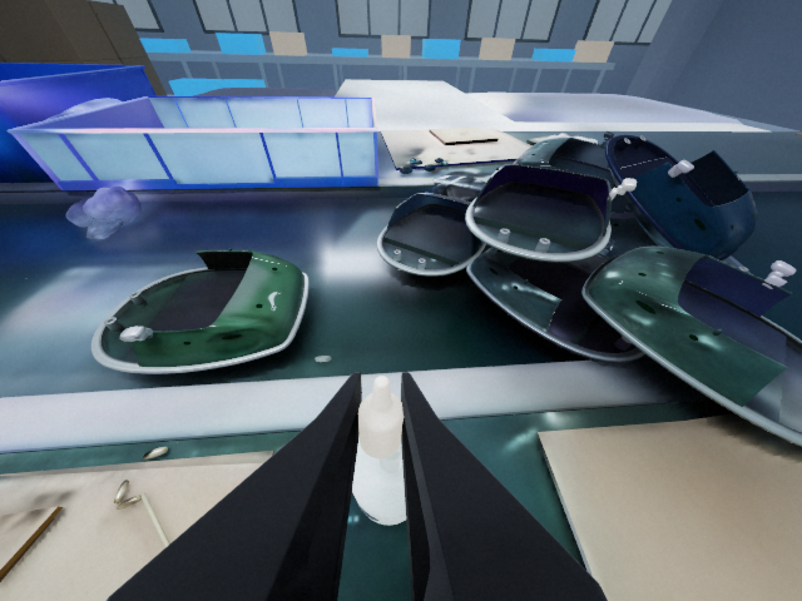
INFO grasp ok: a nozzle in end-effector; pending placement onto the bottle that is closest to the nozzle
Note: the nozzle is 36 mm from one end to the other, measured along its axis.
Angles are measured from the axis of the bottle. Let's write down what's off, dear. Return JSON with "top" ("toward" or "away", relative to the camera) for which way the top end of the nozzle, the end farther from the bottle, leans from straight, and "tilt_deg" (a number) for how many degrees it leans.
{"top": "away", "tilt_deg": 8}

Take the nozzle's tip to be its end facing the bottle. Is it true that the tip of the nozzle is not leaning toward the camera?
No

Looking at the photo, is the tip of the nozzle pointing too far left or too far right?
It's pointing too far left.

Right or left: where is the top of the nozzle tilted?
right

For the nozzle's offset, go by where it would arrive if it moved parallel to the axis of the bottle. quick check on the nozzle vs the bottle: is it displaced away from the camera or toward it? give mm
toward the camera, 1.0 mm

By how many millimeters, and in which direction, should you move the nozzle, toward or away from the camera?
1.0 mm away from the camera

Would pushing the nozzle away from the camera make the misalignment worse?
No

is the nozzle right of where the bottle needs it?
no
